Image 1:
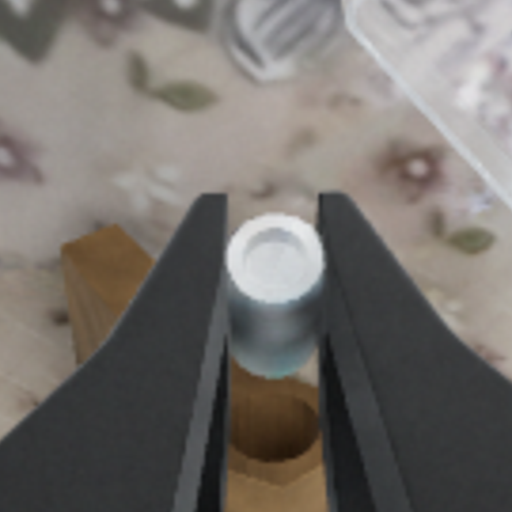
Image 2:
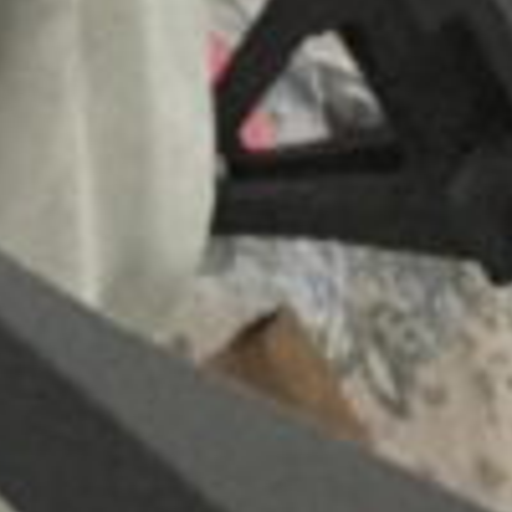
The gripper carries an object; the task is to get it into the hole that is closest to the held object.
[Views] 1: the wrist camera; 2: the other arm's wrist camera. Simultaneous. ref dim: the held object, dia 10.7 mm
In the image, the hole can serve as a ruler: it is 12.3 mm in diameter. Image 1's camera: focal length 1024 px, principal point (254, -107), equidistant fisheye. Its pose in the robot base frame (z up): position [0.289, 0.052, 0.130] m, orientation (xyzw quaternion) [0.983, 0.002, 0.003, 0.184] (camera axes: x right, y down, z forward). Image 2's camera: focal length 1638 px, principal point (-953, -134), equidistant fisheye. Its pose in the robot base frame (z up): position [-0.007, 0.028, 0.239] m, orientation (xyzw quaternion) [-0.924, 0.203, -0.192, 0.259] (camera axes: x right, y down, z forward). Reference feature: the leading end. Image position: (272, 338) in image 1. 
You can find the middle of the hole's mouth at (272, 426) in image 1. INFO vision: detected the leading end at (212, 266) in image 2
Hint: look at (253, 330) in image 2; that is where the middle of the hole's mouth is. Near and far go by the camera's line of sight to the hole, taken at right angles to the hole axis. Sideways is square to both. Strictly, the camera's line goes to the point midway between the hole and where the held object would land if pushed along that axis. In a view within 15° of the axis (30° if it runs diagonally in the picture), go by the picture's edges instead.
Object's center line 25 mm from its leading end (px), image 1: (274, 269)
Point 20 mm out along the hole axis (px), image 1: (275, 322)
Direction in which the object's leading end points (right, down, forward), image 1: [0.01, 0.66, 0.75]
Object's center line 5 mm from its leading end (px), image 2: (209, 245)
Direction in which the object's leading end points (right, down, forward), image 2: [0.31, 0.95, 0.02]
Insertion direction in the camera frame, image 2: [0.47, 0.78, -0.40]
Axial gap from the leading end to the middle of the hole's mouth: 16.8 mm
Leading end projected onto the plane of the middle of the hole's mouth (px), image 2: (252, 332)
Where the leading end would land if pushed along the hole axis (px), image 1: (270, 424)
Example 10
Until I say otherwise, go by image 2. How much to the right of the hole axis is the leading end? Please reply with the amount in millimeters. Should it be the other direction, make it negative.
-0.4
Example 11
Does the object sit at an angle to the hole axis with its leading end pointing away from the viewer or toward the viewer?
Away
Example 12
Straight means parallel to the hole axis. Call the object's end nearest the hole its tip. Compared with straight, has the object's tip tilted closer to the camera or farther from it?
Farther from the camera.
